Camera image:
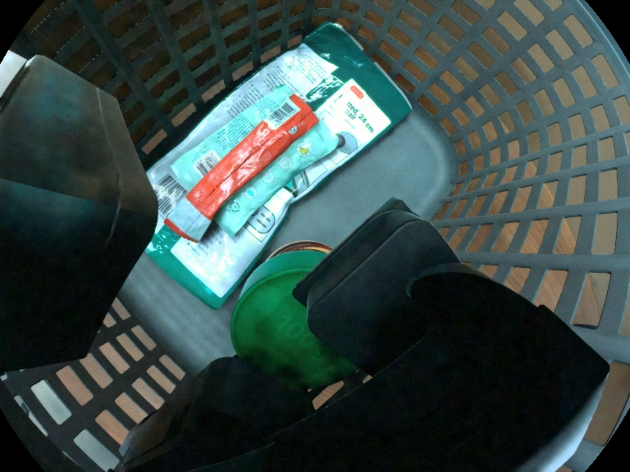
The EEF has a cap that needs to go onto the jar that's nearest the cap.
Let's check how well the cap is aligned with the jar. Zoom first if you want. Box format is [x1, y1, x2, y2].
[150, 170, 390, 410]
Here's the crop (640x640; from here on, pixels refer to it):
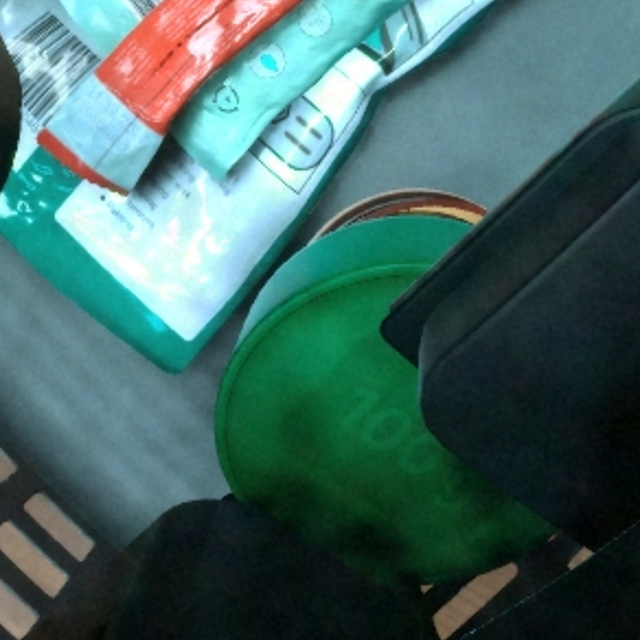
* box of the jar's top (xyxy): [294, 199, 565, 467]
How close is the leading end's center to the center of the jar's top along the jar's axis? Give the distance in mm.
Unclear from nearly end-on: probably 8 to 24 mm. A look from the side would settle it.
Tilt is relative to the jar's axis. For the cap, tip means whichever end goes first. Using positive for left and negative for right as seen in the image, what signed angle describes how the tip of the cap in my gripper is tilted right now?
-4°
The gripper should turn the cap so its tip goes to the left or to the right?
So the tip goes to the left.
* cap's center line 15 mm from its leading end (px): [413, 422]
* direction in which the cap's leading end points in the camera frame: [-0.08, -0.20, 0.98]
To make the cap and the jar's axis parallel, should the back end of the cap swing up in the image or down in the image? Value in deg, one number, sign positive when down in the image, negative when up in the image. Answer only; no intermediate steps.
-16
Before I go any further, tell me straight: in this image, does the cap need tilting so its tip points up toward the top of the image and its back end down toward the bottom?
No
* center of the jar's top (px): [434, 337]
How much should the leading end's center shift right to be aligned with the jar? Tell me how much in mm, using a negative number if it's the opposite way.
6.5
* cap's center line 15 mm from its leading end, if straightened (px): [420, 400]
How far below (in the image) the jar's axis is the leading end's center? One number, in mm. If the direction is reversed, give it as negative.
6.6
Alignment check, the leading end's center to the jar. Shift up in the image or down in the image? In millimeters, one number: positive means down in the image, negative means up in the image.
-6.6
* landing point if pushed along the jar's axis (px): [403, 368]
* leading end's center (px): [410, 380]
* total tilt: 17°
